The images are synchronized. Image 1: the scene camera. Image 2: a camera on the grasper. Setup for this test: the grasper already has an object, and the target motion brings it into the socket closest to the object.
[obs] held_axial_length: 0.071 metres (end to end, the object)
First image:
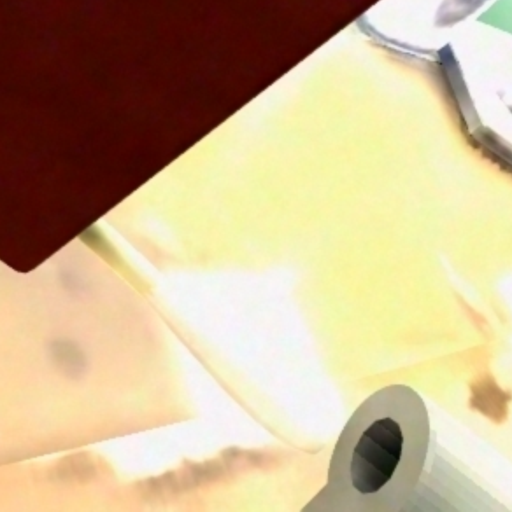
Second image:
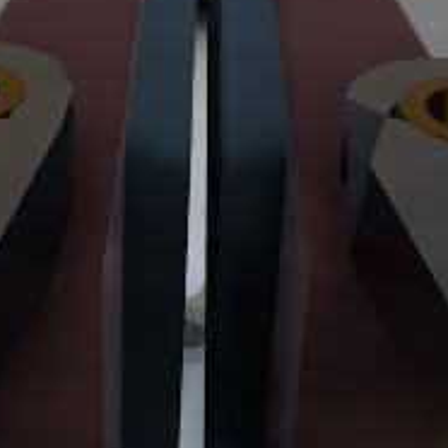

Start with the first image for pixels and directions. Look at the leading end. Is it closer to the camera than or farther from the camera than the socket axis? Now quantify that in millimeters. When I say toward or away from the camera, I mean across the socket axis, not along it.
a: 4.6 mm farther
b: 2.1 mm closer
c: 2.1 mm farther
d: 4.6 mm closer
c
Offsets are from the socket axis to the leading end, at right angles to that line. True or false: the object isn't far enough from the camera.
False
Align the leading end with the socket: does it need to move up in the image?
Yes
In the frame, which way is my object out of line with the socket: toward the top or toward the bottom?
bottom
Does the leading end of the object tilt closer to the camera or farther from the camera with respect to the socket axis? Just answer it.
Farther
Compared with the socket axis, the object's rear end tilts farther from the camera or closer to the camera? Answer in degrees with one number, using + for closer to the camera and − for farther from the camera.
14.9
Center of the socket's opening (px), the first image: (375,454)
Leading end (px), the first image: (322,443)
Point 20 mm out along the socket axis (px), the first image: (187,309)
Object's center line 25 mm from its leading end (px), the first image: (127,263)
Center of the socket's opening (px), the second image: (180,332)
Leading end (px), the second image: (186,294)
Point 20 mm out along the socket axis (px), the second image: (212,170)
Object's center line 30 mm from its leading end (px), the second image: (197,69)
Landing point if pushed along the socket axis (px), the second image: (182,319)
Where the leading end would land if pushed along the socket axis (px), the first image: (352,467)
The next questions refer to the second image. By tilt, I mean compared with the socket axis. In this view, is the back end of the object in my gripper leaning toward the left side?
Yes
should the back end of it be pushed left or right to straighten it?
right
